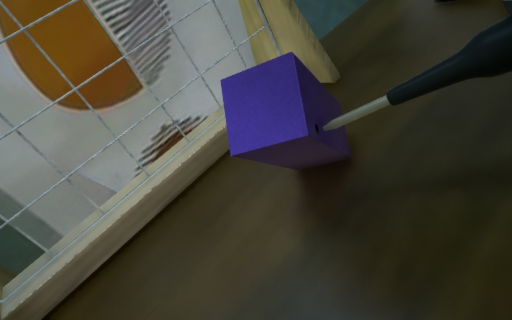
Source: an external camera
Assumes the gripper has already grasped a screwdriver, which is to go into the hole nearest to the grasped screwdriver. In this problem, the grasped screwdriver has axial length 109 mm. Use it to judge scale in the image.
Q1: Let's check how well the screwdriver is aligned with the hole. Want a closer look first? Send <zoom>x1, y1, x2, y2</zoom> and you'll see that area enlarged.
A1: <zoom>280, 70, 380, 170</zoom>
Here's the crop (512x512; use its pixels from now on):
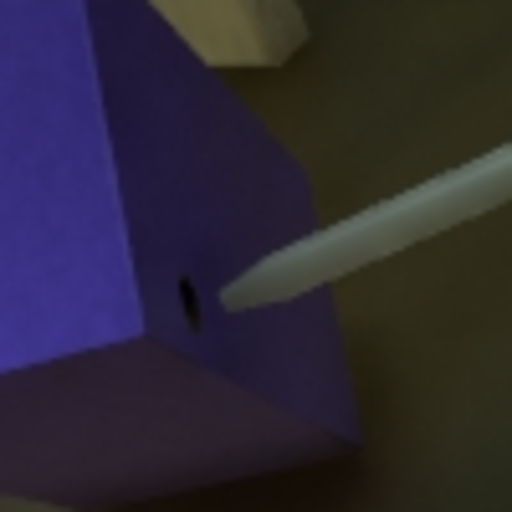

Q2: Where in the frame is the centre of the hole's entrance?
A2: (190, 303)

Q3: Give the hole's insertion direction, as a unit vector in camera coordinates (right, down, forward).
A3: [-0.87, 0.22, 0.44]

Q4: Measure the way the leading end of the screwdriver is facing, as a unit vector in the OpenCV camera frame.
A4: [-0.78, 0.35, 0.51]

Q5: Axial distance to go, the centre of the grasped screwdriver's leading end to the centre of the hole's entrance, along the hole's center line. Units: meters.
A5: 0.0017 m

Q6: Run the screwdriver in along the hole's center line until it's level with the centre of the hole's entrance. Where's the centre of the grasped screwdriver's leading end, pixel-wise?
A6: (208, 305)

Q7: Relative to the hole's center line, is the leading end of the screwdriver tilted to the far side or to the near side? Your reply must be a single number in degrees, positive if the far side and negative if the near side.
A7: 5

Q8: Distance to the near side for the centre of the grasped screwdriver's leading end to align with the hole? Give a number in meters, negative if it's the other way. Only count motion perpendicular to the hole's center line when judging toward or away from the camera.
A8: 0.0071

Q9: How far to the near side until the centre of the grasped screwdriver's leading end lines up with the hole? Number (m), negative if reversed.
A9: 0.0071

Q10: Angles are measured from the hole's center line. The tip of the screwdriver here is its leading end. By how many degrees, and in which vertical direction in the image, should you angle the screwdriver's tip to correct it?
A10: 9° up

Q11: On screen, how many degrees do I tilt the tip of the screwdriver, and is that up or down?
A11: 9°, up
